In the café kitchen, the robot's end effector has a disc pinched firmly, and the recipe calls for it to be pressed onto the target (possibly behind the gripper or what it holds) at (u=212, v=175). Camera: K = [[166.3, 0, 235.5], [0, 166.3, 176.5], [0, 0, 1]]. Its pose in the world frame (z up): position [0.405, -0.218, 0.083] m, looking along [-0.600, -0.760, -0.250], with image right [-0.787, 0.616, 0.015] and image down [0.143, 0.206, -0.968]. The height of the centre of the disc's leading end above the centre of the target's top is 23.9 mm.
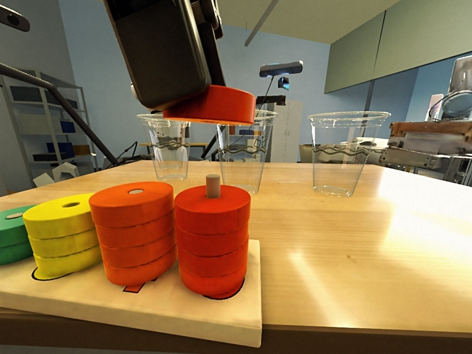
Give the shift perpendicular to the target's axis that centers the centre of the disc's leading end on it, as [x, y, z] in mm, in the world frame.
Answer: [-1.9, -1.9, 0.0]
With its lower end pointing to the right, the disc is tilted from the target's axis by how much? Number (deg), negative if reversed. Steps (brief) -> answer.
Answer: Lower end at [210, 122]
10 mm back along its center line: [210, 96]
If it were straight, that would be at [209, 96]
The difference has a component of 1.1 px to the right
At about 2.48 px/mm, that's 1.1 / 2.48 = 0.4 mm
Its back end leans asin(0.4 / 10) = 2° that way, so its lower end points to the left
Final answer: -2
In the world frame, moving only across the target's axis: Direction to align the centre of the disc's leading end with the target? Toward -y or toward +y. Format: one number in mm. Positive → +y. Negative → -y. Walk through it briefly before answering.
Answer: Move to the right ≈ 0.7 mm, along [-0.87, 0.50, 0.00]
Move away from the viewer ≈ 2.6 mm, along [-0.50, -0.87, 0.00]
y: 0.7 × 0.5 + 2.6 × -0.87 = -1.9 mm
Final answer: -1.9
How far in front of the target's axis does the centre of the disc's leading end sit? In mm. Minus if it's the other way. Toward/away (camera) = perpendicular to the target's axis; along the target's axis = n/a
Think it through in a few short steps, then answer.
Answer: Lower end at [210, 122], target at [212, 175]
Gap along the axis ≈ 23.9 mm
Pushed straight on, it lands at [211, 176]
Its miss has a component of 1.4 px toward the viewer
Scale that way ≈ 0.52 px/mm
Offset = 1.4 / 0.52 = 2.7 mm
Final answer: 2.7
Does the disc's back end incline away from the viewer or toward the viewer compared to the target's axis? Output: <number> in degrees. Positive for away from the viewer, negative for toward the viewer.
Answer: -1
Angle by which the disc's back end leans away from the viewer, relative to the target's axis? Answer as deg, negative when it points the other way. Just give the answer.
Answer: -1
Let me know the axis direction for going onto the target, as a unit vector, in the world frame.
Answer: [0.00, 0.00, -1.00]
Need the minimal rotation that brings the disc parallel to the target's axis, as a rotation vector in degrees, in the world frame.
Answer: [2, 2, 0]
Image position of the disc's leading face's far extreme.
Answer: [210, 123]
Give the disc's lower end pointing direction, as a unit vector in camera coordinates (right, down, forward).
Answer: [-0.06, 0.96, 0.27]
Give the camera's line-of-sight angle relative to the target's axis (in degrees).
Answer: 76
